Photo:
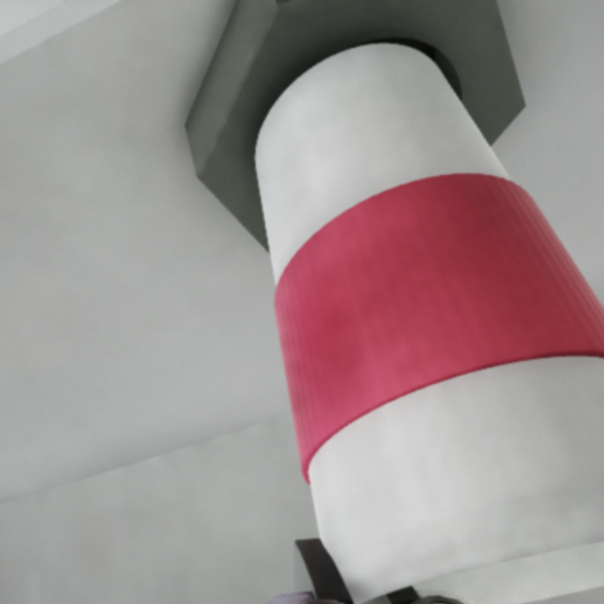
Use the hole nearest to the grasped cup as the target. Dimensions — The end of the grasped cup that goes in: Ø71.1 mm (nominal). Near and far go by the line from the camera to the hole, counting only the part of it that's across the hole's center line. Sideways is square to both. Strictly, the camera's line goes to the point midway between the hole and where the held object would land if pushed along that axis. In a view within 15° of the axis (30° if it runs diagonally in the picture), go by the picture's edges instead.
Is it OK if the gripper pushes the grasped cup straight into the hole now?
Not yet. Tilt the grasped cup's rear end 2° right and 3° toward the camera, pivoting on its leading end. Move the grasped cup 2.7 mm right and 7.4 mm away from the camera. Then slide it straight in.

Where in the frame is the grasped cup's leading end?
(348, 138)

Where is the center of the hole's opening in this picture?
(359, 142)

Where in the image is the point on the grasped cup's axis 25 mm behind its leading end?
(366, 188)

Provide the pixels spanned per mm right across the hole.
3.0

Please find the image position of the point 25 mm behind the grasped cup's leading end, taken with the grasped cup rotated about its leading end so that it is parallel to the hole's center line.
(368, 184)

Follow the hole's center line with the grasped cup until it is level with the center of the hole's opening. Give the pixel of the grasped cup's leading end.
(345, 132)
